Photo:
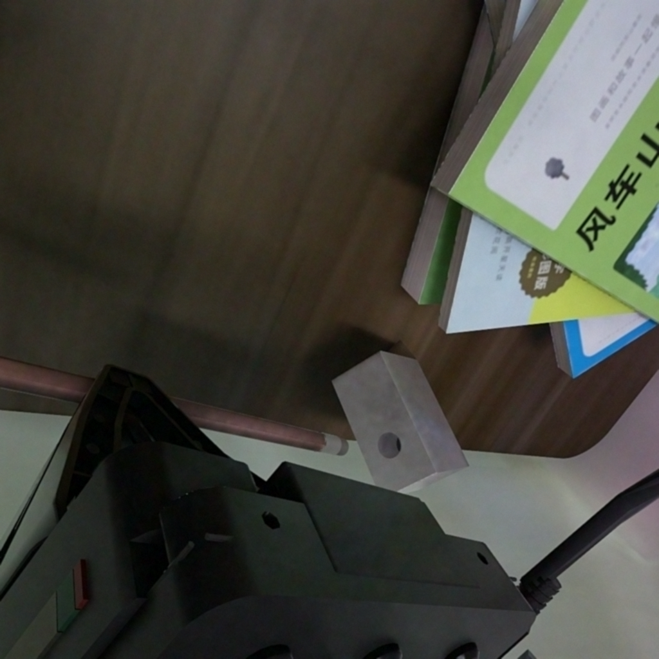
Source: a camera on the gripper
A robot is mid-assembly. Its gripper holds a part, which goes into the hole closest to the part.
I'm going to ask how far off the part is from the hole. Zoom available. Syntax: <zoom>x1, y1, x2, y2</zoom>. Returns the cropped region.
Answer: <zoom>290, 360, 460, 530</zoom>
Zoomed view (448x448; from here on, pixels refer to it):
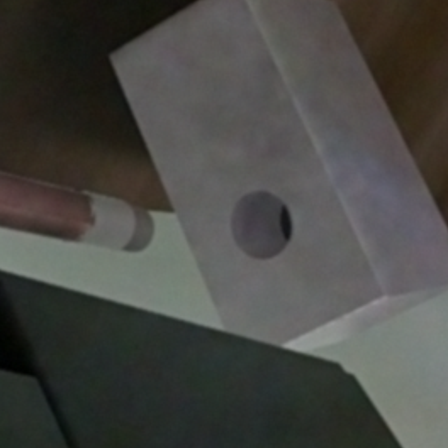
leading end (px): (140,230)
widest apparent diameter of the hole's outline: 69 px
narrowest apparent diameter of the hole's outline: 61 px
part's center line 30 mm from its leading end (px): (4,200)
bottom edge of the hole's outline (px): (264,259)
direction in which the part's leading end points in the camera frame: [0.64, 0.29, 0.71]
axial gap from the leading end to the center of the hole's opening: 31.6 mm
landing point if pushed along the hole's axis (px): (233,223)
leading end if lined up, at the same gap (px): (170,232)
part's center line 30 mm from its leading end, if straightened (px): (28,239)

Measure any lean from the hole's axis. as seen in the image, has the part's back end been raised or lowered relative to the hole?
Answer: it's been raised.

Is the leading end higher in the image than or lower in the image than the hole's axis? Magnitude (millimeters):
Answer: higher, 0.6 mm

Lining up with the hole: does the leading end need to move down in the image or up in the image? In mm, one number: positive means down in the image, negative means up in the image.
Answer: 0.6

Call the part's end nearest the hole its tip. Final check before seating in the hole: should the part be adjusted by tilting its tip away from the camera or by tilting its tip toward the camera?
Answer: It should be adjusted by tilting its tip 7.9° away from the camera.

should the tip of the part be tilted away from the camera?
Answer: yes

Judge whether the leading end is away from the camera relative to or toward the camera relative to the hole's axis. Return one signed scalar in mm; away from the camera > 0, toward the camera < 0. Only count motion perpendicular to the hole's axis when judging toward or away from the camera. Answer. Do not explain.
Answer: 5.2

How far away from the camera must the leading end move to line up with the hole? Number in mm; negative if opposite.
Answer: -5.2
